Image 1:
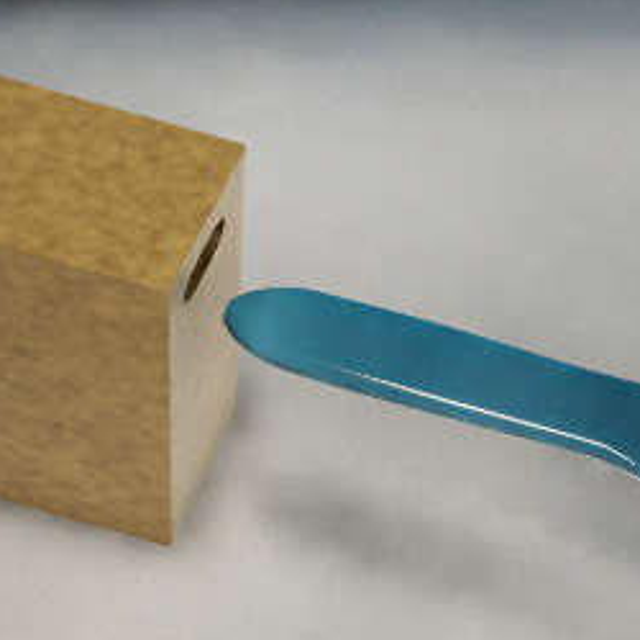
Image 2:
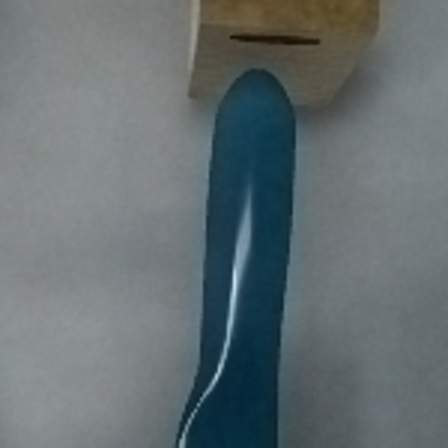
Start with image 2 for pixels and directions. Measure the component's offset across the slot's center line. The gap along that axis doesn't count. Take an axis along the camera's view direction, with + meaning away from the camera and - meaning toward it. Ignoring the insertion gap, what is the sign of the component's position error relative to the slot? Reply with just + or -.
+

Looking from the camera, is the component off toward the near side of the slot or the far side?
Far side

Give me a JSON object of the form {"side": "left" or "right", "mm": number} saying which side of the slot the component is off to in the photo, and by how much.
{"side": "left", "mm": 2}
